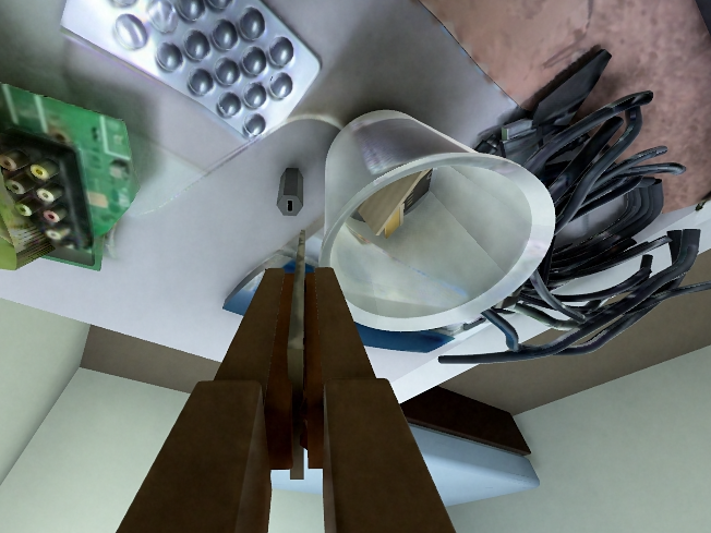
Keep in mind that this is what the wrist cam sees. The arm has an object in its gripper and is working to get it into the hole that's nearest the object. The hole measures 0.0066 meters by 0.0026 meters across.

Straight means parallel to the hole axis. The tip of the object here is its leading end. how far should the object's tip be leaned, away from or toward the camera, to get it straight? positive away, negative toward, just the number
-23°
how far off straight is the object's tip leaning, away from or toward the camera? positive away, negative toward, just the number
+23°
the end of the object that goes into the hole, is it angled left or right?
right
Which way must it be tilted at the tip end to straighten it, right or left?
left
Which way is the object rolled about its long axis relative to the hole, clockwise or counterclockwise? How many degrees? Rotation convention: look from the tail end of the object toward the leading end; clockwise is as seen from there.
Can't tell exactly from this view: somewhere between 13° clockwise and 15° counterclockwise. I'd look again from closer, or from another side.
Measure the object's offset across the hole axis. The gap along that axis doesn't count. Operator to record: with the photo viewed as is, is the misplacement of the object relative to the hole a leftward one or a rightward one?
Rightward
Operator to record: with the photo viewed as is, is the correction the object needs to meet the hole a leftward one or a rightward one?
Leftward
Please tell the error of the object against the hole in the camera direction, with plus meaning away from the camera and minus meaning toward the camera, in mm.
+1 mm
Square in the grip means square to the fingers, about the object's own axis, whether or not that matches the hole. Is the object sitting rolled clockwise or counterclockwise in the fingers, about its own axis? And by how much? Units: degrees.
Hard to tell from this view: probably between 7° clockwise and 21° counterclockwise. I'd look again from closer, or from another side.
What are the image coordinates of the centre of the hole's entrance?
(289, 205)
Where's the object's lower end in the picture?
(303, 230)
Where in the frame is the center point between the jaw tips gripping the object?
(300, 293)
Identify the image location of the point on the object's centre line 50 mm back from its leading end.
(301, 261)
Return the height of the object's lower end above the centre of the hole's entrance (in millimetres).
22 mm
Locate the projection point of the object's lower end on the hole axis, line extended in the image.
(288, 227)
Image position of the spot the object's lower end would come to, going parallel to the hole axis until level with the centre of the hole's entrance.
(303, 208)
